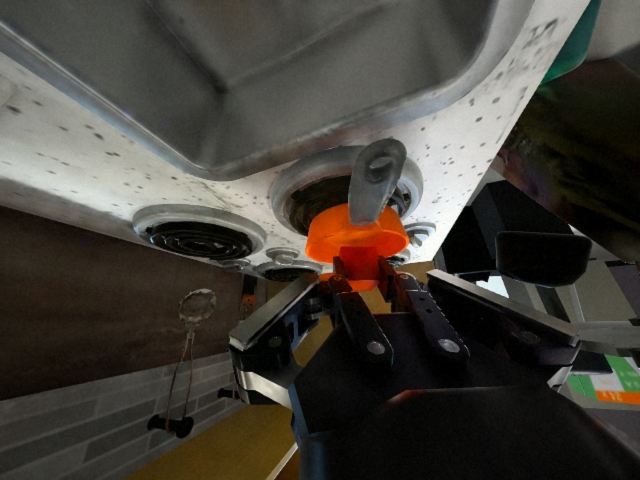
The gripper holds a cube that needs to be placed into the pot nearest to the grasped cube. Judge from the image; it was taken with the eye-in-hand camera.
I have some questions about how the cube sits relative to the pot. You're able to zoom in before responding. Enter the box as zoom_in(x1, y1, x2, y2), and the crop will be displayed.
zoom_in(270, 150, 470, 350)
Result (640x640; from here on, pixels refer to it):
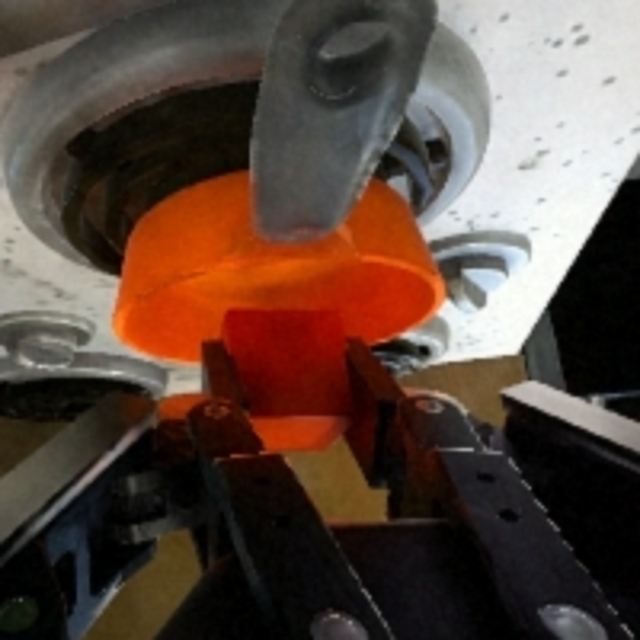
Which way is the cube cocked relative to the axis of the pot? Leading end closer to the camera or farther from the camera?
farther
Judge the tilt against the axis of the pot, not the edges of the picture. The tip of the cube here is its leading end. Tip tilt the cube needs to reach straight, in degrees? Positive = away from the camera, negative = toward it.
-8°
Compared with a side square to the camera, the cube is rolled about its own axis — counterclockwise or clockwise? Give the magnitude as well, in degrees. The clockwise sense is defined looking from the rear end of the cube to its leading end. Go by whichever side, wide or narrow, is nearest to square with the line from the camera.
14° clockwise
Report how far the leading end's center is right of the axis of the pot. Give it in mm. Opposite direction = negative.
-0.6
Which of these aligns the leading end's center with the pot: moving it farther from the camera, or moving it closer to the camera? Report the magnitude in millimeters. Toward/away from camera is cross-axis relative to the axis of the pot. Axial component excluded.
Can't tell exactly from this view: probably between 10.0 mm closer and 2.0 mm farther. A closer look or another angle would help.
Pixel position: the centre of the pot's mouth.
(274, 322)
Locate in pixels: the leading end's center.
(272, 332)
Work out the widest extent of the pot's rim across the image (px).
313
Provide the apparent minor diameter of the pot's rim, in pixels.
98
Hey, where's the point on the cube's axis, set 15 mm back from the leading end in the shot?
(278, 383)
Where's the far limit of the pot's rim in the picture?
(278, 360)
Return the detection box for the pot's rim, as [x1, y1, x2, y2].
[122, 259, 433, 362]
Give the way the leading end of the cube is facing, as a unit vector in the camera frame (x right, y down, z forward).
[-0.01, -0.87, 0.50]
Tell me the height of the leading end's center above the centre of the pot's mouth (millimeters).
2.9
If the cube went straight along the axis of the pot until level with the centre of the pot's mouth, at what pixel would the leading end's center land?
(271, 322)
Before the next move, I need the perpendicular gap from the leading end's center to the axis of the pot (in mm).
0.7
